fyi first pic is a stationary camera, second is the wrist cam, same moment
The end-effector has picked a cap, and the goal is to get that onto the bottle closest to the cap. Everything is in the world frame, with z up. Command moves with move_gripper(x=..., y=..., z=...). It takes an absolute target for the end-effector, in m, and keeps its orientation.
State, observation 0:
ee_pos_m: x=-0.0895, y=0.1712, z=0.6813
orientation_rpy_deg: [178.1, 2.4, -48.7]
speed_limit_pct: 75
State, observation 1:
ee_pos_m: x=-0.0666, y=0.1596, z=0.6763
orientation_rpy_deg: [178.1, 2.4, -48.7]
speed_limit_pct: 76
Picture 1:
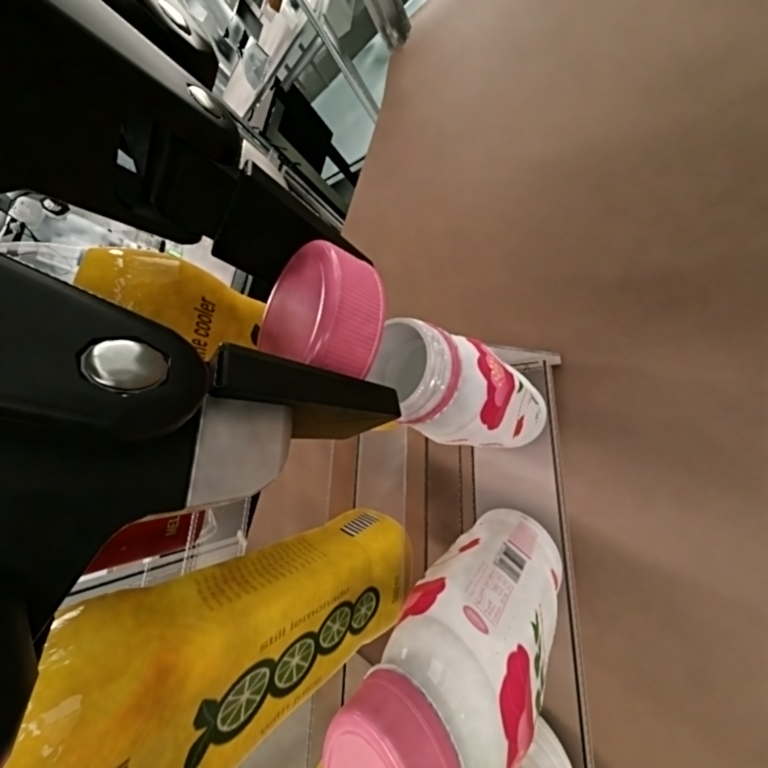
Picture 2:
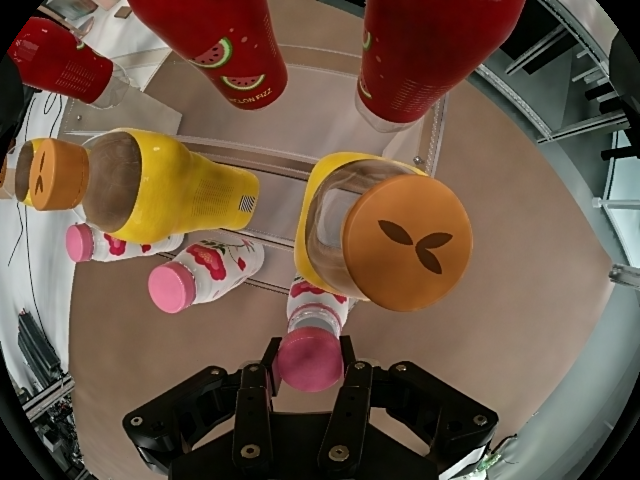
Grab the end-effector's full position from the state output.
x=-0.0666, y=0.1596, z=0.6763
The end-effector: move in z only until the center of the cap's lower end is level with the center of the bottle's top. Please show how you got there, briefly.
Now at x=-0.0666, y=0.1596, z=0.6763
Move by x=0.0000, y=0.0000, z=-0.0262
x: -0.0666 + 0.0000 = -0.0666
y: 0.1596 + 0.0000 = 0.1596
z: 0.6763 - 0.0262 = 0.6501
=> move_gripper(x=-0.0666, y=0.1596, z=0.6501)
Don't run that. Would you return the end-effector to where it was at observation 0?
move_gripper(x=-0.0895, y=0.1712, z=0.6813)
